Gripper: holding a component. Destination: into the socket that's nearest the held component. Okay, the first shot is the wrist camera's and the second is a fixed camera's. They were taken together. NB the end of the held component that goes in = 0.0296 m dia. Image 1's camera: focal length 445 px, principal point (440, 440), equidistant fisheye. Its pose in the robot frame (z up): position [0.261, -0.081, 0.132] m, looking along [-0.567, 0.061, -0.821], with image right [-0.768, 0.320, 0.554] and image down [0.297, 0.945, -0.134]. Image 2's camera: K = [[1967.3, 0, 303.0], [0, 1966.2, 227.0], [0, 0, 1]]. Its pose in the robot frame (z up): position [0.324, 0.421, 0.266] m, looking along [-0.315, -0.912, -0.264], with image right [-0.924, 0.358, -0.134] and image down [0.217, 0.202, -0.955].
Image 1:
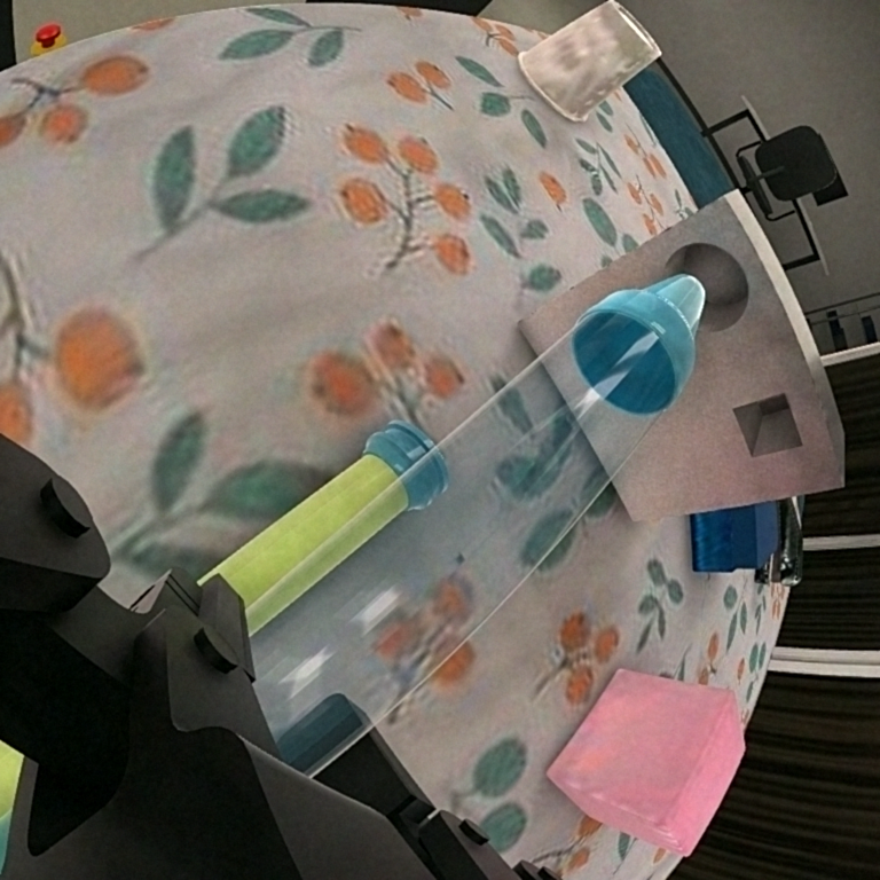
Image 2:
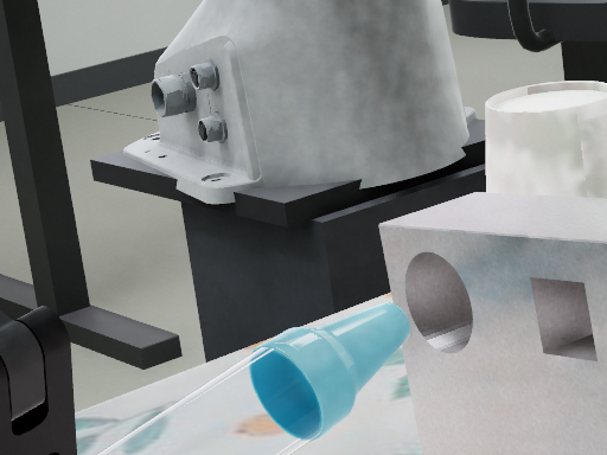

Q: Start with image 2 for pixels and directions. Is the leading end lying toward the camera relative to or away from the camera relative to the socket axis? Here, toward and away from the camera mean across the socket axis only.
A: Away

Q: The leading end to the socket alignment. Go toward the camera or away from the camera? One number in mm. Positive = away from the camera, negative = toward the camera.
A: -4

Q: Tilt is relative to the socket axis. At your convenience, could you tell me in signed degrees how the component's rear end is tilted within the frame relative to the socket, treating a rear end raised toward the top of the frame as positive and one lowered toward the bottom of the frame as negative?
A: -12°

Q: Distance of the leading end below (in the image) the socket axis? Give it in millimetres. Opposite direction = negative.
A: 0
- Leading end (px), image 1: (687, 291)
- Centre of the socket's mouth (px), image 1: (704, 288)
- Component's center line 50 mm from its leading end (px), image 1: (613, 374)
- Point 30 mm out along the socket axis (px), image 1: (684, 315)
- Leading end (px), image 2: (397, 319)
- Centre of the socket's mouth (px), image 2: (438, 302)
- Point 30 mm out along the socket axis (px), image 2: (358, 331)
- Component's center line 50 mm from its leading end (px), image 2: (274, 401)
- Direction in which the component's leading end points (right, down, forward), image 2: [0.72, -0.44, 0.54]
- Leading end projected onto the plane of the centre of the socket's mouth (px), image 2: (432, 306)
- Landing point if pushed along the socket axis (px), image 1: (696, 281)

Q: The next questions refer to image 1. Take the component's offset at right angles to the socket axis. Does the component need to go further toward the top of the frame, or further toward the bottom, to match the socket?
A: Further toward the bottom
